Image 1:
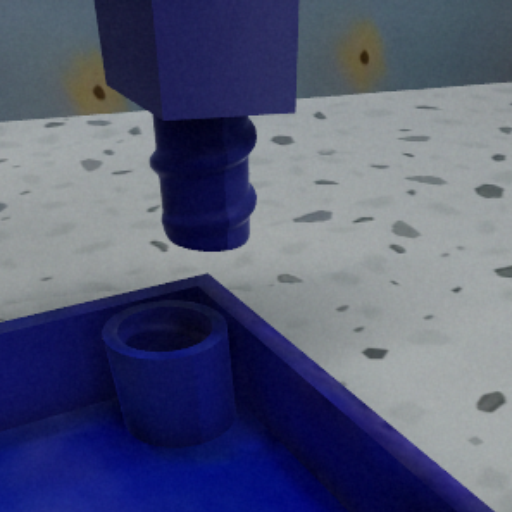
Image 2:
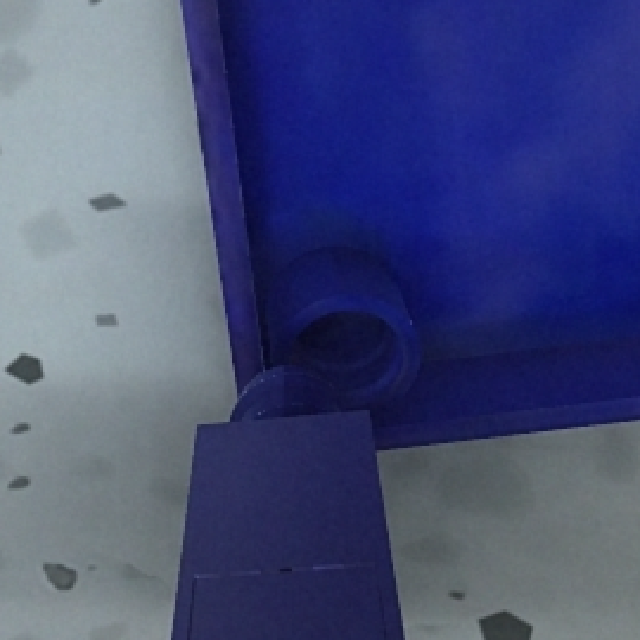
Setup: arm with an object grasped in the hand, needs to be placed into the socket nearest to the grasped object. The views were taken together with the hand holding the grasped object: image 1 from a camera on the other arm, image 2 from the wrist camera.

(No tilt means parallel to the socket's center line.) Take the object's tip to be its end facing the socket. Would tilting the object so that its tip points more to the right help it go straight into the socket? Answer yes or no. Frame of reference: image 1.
yes
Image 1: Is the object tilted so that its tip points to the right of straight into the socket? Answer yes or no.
no
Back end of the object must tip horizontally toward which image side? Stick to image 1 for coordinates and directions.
Left
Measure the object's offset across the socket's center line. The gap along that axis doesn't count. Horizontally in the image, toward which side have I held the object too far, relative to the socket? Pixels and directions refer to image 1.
The right.
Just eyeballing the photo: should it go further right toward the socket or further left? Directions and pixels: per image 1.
It should go further left.
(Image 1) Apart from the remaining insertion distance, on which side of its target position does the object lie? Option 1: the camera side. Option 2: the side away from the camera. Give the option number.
2
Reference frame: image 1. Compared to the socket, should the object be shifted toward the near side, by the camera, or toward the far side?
Toward the near side, 3 mm.
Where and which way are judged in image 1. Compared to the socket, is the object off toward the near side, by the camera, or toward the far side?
Toward the far side, 3 mm.
